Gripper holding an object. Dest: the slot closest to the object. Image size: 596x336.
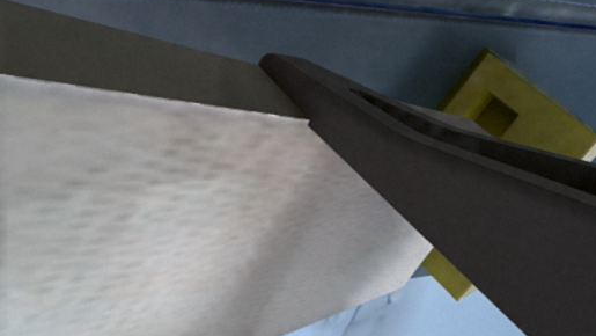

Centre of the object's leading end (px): (436, 205)
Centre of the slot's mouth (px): (454, 160)
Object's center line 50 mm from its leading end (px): (365, 213)
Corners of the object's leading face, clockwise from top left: (470, 119), (508, 148), (403, 287), (371, 255)
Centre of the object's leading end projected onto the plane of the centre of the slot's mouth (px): (475, 199)
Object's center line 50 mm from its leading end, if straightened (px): (367, 214)
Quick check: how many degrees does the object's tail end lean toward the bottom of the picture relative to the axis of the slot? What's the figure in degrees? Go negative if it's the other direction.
0
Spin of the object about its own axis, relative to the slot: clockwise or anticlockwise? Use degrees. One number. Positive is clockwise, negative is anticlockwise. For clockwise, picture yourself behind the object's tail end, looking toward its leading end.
-2
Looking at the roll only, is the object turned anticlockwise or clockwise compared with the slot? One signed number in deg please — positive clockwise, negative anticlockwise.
-2
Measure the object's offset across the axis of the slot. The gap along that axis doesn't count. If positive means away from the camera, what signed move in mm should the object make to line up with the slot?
+8 mm
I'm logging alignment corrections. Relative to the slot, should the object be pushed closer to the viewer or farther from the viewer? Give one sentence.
It should be pushed farther from the viewer.
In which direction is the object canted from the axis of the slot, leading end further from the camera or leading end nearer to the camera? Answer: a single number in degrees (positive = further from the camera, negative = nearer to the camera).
-1
